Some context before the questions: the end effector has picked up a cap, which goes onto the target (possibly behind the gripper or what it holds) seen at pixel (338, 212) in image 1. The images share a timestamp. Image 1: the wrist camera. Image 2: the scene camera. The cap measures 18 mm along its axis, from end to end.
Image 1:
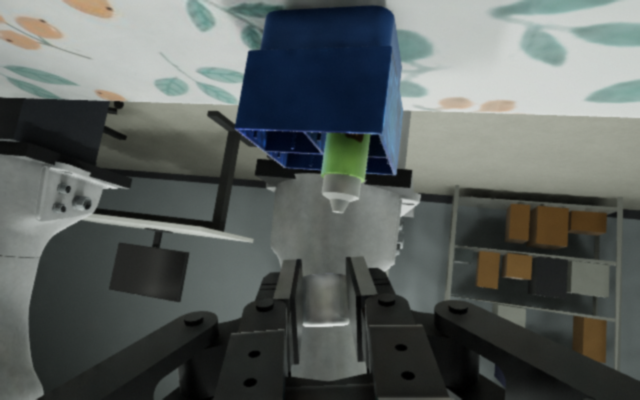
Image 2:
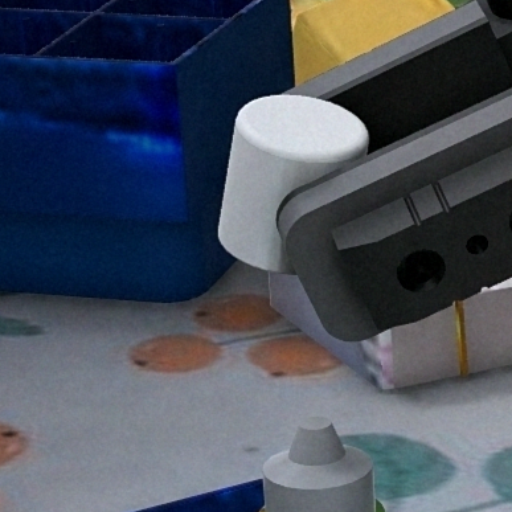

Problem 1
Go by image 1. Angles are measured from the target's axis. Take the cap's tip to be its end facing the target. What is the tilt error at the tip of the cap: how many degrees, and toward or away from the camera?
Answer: 10° away from the camera
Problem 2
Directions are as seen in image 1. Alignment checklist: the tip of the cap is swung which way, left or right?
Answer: left
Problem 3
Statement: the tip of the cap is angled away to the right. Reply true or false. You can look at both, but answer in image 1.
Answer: false
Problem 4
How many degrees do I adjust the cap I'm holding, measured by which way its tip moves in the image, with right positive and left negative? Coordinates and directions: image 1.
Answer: 10°
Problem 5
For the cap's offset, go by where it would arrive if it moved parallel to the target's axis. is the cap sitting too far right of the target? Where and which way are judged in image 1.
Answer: no
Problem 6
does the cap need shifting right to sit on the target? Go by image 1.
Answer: yes
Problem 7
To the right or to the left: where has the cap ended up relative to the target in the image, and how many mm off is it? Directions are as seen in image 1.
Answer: To the left, 2.2 mm
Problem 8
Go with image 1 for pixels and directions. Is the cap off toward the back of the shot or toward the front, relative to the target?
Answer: Toward the back
